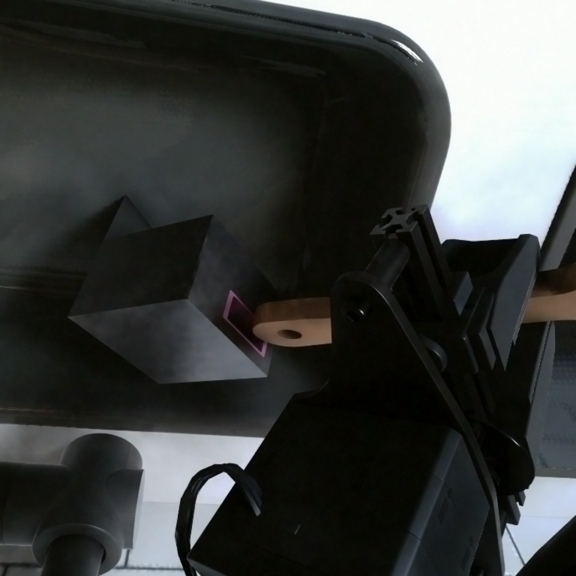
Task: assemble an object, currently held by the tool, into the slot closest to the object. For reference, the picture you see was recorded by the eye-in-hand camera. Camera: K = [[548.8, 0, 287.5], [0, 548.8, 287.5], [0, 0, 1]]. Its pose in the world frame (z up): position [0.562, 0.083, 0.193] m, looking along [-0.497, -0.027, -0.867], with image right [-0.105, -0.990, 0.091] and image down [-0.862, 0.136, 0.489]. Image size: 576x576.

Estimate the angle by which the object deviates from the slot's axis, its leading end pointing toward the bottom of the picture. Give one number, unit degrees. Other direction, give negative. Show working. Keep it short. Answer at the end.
Leading end at (259, 327)
50 mm back along its center line: (388, 313)
If it were straight, that would be at (392, 312)
The difference has a component of 0.1 px toward the bottom of the picture
At about 3.15 px/mm, that's 0.1 / 3.15 = 0.0 mm
Its rear end leans asin(0.0 / 50) = 0° that way
=> 0

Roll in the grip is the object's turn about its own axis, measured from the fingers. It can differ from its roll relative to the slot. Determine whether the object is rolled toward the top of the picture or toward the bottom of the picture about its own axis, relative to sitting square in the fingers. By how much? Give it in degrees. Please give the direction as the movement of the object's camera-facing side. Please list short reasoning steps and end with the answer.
Across its leading end, its midline runs from (257, 338) to (261, 317)
Square in the fingers, that would run from (255, 335) to (263, 320)
So it's rolled about 26° toward the bottom of the picture
=> down, 26°

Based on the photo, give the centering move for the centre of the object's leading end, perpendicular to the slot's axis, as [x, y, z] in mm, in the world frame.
[3.7, 2.3, 2.7]

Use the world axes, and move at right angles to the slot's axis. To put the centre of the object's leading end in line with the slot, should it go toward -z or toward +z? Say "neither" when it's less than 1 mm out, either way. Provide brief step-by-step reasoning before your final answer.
Move toward the bottom of the picture ≈ -1.5 mm, along [-0.84, 0.02, 0.55]
Move further from the camera ≈ -4.9 mm, along [-0.49, -0.49, -0.72]
z: -1.5 × 0.55 + -4.9 × -0.72 = 2.7 mm
=> +z

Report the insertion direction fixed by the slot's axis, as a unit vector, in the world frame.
[-0.25, 0.87, -0.42]

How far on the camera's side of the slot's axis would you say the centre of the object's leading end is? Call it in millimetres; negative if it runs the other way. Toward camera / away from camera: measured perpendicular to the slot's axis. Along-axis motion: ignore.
-4.9

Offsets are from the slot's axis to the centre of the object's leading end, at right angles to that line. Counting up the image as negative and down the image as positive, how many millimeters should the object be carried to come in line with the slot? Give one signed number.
-1.5 mm

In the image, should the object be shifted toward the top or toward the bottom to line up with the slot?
Toward the top

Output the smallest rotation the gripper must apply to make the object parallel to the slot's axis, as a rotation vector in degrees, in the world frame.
[3, 0, -2]

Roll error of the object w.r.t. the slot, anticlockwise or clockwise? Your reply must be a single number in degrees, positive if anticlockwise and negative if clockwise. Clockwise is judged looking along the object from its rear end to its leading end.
8

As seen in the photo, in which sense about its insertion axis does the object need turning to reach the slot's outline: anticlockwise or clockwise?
clockwise

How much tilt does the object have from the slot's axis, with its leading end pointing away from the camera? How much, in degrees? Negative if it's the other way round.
4
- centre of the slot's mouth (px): (247, 324)
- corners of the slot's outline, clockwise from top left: (233, 295), (266, 330), (261, 352), (227, 318)
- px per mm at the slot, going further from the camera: 1.5
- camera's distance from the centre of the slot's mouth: 19.7 cm
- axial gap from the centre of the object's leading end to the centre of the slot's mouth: 1.7 mm
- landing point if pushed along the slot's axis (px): (255, 328)
